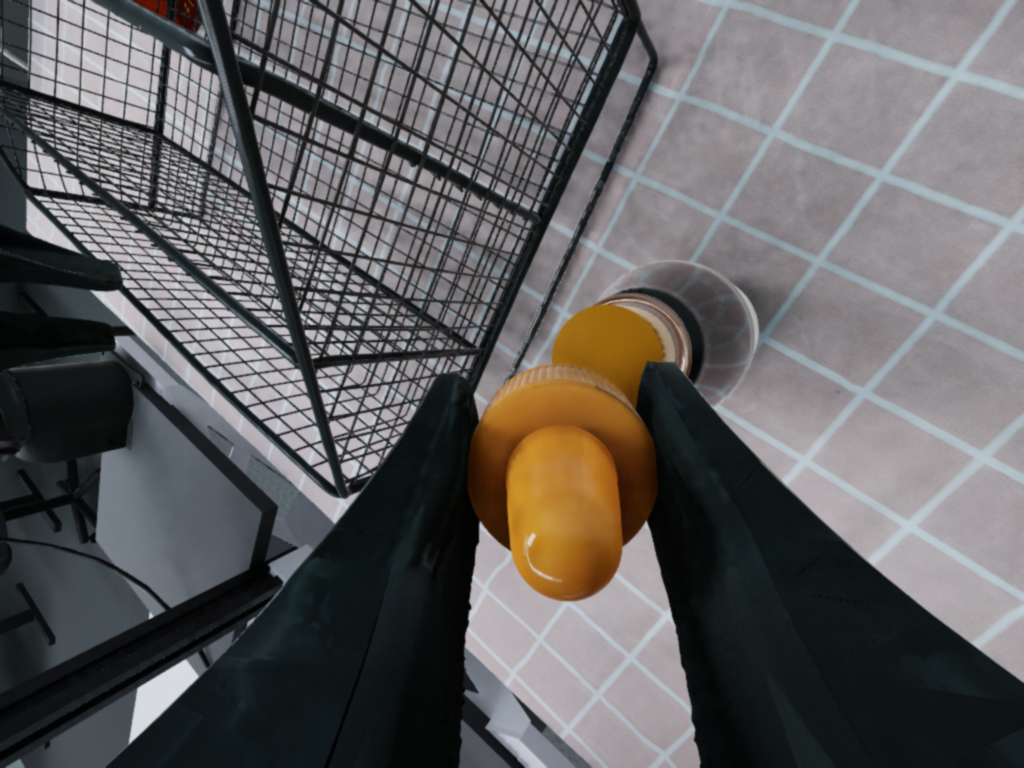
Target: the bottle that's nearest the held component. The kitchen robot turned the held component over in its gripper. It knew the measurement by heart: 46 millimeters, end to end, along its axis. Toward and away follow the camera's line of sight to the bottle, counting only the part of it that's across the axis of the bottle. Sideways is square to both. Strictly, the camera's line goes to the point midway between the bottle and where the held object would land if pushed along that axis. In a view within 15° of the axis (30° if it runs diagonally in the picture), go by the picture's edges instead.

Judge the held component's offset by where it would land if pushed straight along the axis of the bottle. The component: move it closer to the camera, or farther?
Closer
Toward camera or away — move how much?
9.6 mm toward the camera.
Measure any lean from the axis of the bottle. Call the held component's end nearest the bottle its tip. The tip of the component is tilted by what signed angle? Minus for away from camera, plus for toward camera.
-22°
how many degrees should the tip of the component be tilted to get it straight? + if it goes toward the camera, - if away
+22°
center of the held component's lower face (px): [558, 444]
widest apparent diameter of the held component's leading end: 164 px
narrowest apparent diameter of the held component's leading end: 158 px
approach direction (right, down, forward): [0.48, -0.14, 0.86]
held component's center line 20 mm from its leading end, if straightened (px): [508, 477]
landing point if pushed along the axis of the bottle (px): [590, 424]
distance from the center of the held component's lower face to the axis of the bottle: 14.6 mm
